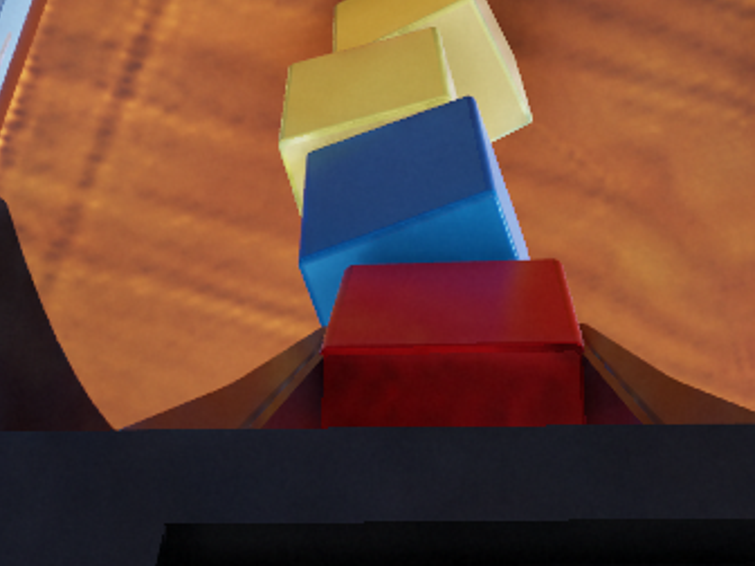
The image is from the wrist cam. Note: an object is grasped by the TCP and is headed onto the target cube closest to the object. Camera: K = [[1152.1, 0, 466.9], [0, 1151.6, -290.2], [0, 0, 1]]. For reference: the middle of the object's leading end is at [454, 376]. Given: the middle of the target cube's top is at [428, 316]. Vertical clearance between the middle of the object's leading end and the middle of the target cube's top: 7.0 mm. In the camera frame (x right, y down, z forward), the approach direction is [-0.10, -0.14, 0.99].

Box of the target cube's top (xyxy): [293, 188, 558, 442]
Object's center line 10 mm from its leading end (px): [454, 410]
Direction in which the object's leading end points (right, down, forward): [-0.01, 0.14, 0.99]
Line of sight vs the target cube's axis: 36°
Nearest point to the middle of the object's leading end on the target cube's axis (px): [432, 351]
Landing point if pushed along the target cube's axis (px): [450, 340]
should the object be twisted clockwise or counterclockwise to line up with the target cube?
counterclockwise
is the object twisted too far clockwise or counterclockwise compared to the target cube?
clockwise
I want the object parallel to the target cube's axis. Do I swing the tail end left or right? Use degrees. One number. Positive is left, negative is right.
-3
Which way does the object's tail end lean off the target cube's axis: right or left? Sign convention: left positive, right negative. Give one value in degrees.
3
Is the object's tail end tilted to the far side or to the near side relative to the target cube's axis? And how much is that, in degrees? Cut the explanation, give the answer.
16° to the near side
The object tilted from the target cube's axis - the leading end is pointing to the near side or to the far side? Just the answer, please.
Far side
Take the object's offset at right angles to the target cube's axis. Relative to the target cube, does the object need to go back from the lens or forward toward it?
Forward toward the lens, 4 mm.
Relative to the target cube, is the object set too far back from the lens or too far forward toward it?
Too far back from the lens, 4 mm.
